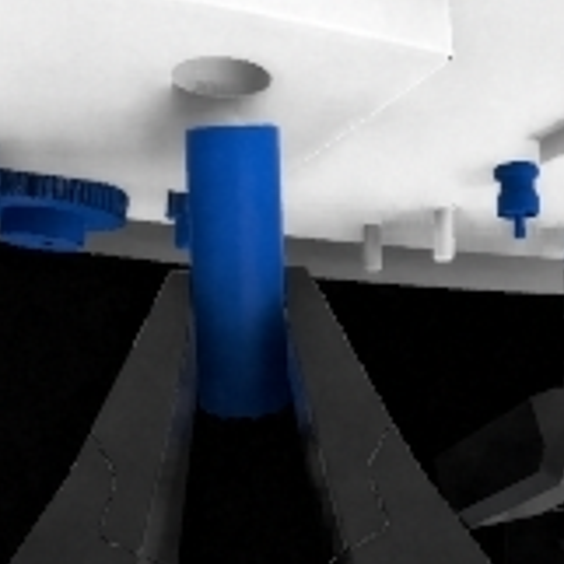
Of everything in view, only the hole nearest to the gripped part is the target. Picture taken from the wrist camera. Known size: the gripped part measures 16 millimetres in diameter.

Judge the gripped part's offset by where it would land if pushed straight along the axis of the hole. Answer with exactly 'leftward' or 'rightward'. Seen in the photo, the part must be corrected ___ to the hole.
leftward
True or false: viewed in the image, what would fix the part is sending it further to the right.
False
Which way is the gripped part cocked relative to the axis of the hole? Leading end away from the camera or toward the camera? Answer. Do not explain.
toward
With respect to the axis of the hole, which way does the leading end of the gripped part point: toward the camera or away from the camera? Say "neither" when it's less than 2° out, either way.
toward
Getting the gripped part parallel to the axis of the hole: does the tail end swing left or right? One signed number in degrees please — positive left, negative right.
+6
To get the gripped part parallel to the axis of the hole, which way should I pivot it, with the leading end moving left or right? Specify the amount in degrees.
6° right
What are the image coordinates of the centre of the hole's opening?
(220, 78)
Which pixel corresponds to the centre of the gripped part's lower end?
(231, 126)
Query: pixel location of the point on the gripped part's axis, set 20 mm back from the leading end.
(236, 243)
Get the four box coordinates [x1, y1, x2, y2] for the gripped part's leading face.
[184, 124, 278, 129]
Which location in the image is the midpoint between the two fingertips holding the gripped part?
(243, 274)
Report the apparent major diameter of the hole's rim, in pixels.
100
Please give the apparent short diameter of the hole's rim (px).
40
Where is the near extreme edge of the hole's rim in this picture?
(221, 57)
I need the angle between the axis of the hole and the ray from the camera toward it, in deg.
67
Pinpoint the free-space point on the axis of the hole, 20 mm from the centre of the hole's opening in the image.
(213, 194)
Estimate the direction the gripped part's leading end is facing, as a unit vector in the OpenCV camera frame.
[-0.04, -1.00, 0.00]
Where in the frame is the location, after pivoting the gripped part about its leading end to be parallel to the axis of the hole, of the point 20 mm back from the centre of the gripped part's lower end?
(225, 243)
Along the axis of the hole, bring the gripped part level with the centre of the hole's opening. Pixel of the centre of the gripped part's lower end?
(233, 88)
